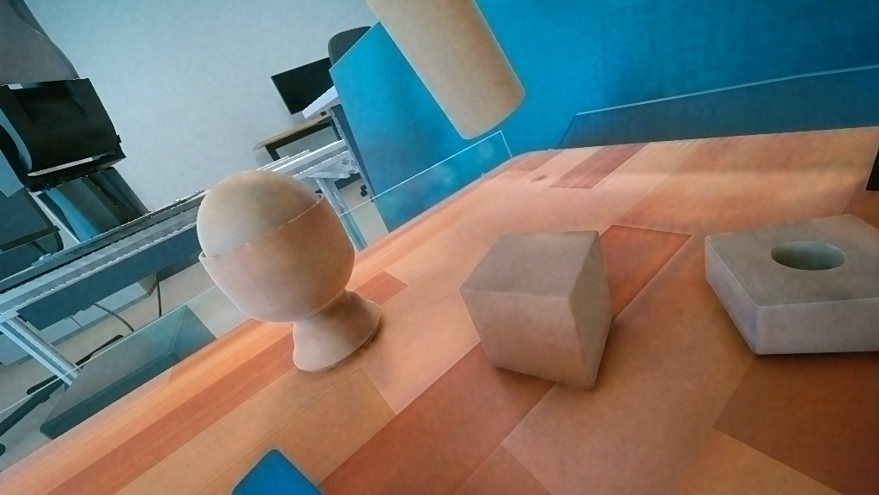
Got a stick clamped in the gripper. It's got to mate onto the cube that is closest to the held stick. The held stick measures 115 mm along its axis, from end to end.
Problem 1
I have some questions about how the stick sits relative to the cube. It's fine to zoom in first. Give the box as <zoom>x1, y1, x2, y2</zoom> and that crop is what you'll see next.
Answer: <zoom>280, 0, 770, 490</zoom>
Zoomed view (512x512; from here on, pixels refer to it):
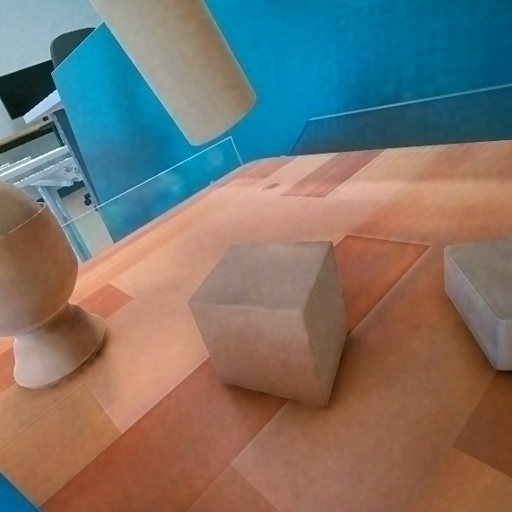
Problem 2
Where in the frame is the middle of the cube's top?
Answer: (259, 270)
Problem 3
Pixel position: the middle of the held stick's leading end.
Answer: (222, 121)
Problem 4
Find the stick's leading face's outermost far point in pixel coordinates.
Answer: (217, 112)
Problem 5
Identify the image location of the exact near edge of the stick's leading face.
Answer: (227, 132)
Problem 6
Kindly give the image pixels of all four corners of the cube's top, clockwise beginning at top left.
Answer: (230, 243), (333, 239), (303, 312), (184, 302)
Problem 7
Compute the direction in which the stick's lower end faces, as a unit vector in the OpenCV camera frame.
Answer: [0.60, 0.65, 0.47]
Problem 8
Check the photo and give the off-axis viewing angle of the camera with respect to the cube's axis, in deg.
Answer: 58°
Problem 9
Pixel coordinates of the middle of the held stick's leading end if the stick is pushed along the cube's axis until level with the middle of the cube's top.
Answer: (266, 273)
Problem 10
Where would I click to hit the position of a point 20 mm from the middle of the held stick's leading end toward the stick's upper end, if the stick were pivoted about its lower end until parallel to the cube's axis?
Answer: (189, 7)
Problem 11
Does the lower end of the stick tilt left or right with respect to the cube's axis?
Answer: Right
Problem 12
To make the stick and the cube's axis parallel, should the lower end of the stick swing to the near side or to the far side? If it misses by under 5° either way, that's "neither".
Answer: Near side
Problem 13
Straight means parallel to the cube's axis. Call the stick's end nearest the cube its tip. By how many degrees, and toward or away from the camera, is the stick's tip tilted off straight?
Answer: 9 degrees, away from the camera.
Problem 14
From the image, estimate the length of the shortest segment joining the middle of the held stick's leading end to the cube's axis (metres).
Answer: 0.0026 m
